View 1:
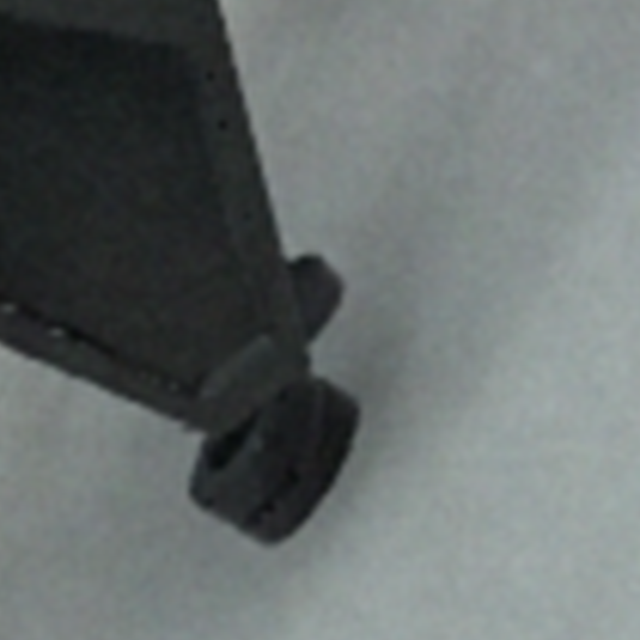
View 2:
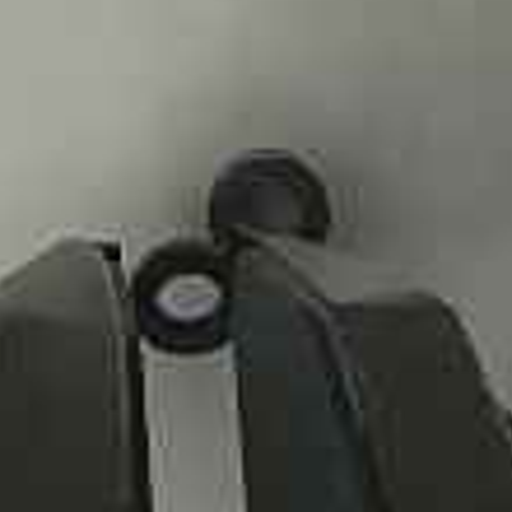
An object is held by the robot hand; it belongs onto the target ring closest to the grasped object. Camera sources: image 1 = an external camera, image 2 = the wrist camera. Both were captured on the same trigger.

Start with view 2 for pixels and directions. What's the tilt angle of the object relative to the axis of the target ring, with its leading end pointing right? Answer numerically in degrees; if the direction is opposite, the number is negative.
-3
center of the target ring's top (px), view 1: [235, 429]
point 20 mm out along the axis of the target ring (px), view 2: [293, 281]

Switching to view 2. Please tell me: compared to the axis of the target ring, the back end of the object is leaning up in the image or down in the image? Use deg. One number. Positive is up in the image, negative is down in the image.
-15

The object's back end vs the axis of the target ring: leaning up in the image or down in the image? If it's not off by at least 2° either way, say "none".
down
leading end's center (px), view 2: [187, 291]

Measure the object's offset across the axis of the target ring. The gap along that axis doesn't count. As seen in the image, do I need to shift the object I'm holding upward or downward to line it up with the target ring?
upward
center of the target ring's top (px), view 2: [269, 218]
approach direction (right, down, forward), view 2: [0.06, -0.21, 0.98]
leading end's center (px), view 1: [277, 346]
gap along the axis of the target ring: 2.3 mm
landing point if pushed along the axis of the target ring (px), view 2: [187, 283]

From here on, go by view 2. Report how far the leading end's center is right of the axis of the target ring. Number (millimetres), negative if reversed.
-6.2

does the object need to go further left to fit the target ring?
no
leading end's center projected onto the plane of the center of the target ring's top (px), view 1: [316, 368]

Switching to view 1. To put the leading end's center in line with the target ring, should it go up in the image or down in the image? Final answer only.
down
